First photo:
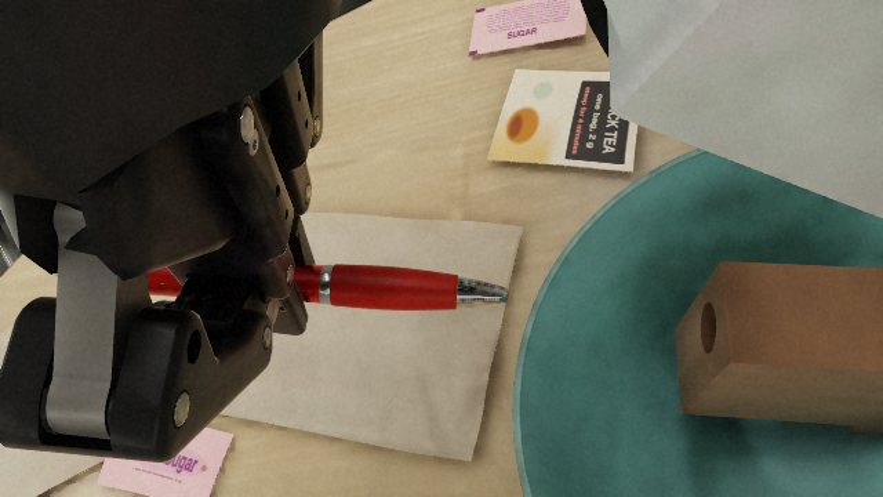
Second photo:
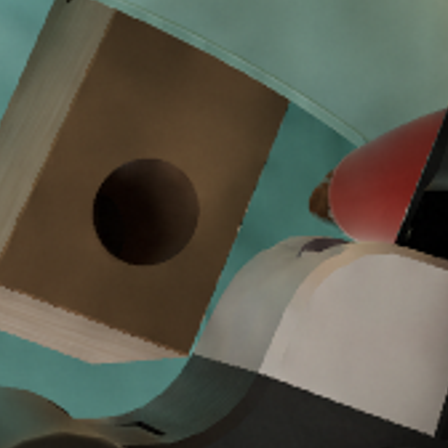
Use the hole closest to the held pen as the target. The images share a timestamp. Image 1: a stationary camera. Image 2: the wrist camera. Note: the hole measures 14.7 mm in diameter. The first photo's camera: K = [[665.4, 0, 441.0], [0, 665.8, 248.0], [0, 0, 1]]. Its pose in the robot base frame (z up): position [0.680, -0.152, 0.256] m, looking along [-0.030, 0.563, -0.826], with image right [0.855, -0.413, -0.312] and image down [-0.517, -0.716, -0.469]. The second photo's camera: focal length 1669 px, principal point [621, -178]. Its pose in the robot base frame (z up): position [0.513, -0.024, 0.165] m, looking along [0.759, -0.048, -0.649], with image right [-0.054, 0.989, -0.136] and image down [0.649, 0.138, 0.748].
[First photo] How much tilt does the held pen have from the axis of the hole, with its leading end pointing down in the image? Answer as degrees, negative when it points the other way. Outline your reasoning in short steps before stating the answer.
Leading end at [508, 295]
50 mm back along its center line: [340, 285]
If it were straight, that would be at [342, 286]
The difference has a component of 1.1 px up in the image
At about 3.33 px/mm, that's 1.1 / 3.33 = 0.3 mm
Its tail end leans asin(0.3 / 50) = 0° that way
=> 0
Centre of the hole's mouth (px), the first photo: [708, 327]
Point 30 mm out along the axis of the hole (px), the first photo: [600, 321]
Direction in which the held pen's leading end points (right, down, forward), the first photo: [1.00, 0.05, -0.07]
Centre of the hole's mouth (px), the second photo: [146, 211]
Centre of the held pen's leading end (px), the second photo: [325, 204]
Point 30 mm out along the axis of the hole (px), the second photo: [213, 188]
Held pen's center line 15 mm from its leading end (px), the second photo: [375, 194]
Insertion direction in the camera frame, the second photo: [-0.51, 0.28, 0.81]
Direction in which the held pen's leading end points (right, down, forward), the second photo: [-0.49, 0.26, 0.83]
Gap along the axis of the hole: 57.0 mm
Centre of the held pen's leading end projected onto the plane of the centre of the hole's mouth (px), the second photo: [177, 243]
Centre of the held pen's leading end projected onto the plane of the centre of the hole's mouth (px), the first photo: [708, 305]
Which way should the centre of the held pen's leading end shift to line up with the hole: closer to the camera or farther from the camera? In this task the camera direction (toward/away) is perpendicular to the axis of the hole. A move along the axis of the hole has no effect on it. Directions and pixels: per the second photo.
Closer
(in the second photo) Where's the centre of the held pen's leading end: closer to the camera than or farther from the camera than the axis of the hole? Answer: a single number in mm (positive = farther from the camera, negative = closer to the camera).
3.0
